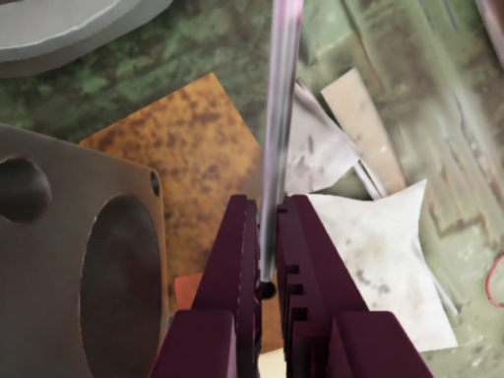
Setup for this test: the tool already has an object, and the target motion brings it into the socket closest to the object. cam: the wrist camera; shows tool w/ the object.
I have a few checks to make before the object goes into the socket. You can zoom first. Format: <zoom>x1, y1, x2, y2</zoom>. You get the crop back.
<zoom>190, 180, 330, 320</zoom>
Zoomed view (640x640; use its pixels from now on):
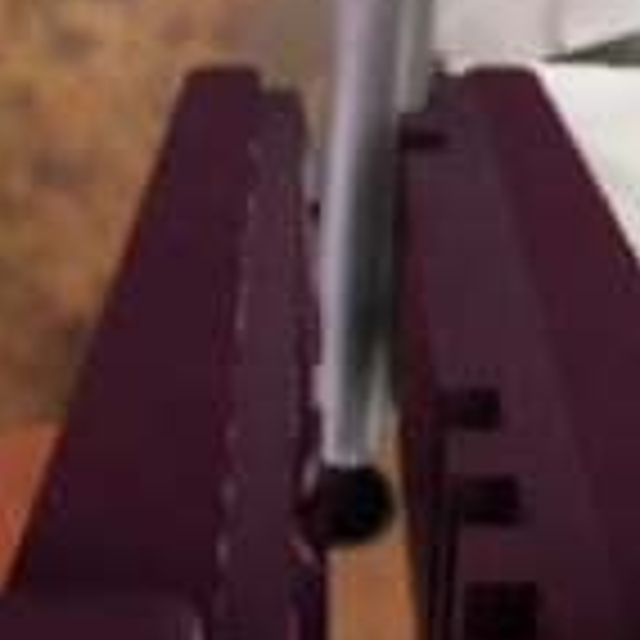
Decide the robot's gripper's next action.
Swing the object's tail end 4° toward the viewer, pivoting on its leading end. Then push it straight in.
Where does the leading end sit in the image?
(347, 437)
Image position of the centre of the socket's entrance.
(338, 499)
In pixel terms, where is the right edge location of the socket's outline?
(390, 504)
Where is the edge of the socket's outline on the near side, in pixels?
(335, 542)
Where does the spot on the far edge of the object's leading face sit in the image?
(349, 406)
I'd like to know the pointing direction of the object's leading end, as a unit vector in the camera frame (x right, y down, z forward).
[-0.04, 0.90, 0.43]
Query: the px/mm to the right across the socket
17.2
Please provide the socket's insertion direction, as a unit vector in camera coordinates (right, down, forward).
[-0.03, 0.87, 0.50]
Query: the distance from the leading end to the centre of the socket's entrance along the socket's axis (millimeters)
5
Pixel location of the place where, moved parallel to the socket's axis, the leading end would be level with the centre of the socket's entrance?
(343, 492)
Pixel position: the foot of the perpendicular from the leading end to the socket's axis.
(342, 444)
